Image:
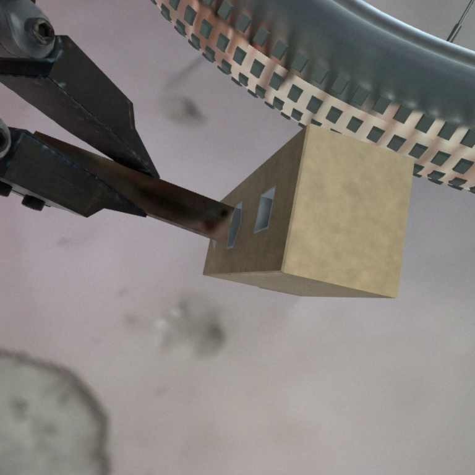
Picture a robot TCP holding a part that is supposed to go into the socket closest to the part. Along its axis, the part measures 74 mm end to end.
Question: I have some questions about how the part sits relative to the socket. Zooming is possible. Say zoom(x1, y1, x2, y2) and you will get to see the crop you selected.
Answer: zoom(140, 150, 310, 320)
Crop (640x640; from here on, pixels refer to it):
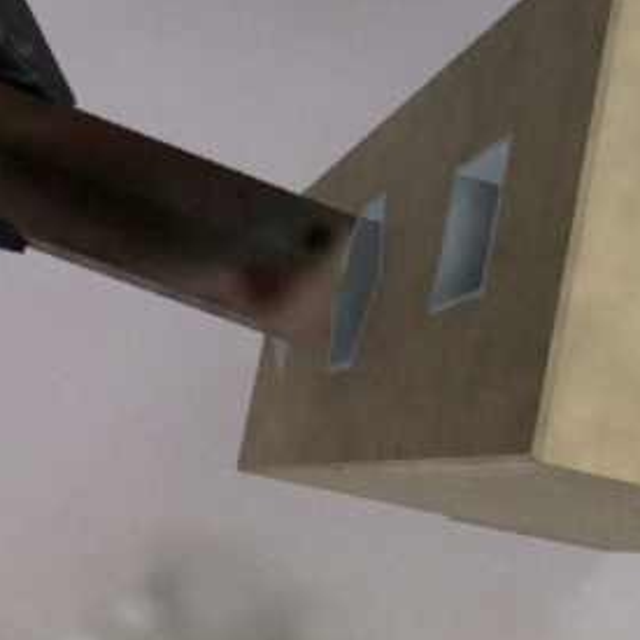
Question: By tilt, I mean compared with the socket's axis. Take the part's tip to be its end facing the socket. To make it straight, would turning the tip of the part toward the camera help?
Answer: No
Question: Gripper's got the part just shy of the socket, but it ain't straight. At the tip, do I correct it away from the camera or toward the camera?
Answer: Away
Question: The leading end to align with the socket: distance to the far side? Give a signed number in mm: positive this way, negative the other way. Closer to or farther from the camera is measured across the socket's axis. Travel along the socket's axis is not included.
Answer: 0.1
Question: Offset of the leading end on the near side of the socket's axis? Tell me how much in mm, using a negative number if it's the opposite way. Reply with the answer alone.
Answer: 0.1
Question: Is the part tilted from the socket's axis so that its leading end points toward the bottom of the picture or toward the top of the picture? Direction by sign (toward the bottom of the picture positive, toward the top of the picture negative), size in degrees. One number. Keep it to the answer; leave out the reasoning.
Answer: 4.5
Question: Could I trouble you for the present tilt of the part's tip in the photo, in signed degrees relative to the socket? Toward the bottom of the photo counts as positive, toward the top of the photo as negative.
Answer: +4.5°
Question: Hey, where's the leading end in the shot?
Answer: (330, 283)
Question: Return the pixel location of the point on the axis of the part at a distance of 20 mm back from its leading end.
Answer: (143, 220)
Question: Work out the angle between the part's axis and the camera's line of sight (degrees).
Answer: 80.8
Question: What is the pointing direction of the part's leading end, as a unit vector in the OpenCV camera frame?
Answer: [0.93, 0.31, 0.19]
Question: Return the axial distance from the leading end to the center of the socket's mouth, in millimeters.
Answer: 2.6
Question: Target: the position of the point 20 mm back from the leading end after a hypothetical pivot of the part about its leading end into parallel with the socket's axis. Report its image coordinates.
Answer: (139, 235)
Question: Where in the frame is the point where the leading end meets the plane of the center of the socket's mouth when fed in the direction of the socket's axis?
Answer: (354, 289)
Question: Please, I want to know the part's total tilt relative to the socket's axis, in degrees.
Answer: 5.3
